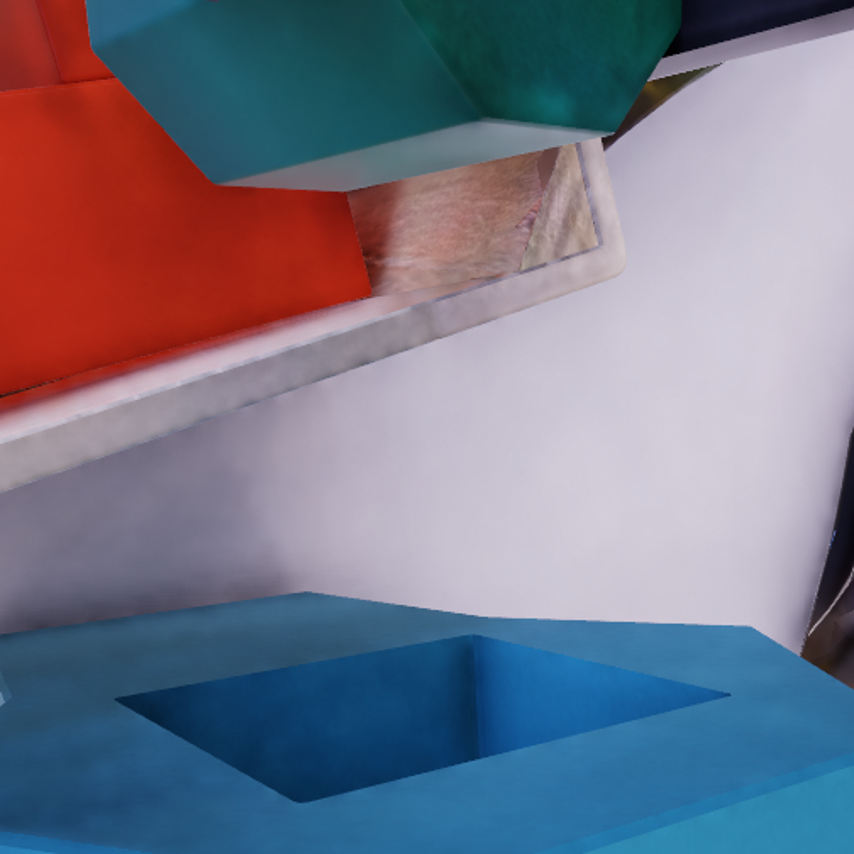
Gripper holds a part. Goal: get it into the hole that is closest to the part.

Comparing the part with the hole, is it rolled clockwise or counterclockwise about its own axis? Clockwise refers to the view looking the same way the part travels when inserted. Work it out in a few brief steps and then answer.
Across its leading end, its midline runs from (315, 155) to (474, 168)
Matched to the hole, that would run from (305, 158) to (485, 165)
So it's rolled about 10° counterclockwise
Final answer: Counterclockwise

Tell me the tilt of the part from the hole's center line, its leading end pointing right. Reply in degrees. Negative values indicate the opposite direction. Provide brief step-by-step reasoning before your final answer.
Leading end at (399, 162)
10 mm back along its center line: (391, 48)
If it were straight, that would be at (393, 49)
The difference has a component of 1.9 px left
At about 11.01 px/mm, that's 1.9 / 11.01 = 0.2 mm
Its rear end leans asin(0.2 / 10) = 1° that way, so its leading end points right
Final answer: 1

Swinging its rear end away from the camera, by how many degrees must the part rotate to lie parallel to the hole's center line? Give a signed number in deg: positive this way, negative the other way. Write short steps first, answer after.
If it were straight, the part would be seen about 101° from end-on
It's seen about 98° from end-on
Its rear end leans 101 - 98 = 3° toward the camera, so its leading end points away from the camera
Final answer: 3

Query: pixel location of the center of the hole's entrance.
(409, 696)

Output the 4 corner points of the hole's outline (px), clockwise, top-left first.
(111, 698), (473, 633), (734, 694), (299, 804)

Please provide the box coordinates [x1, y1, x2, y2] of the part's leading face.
[197, 116, 629, 193]

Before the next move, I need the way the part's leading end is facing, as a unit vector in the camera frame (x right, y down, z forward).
[0.06, 0.98, 0.17]

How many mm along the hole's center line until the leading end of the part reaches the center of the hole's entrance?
50.0 mm

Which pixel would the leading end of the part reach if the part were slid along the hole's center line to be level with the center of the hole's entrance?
(429, 692)
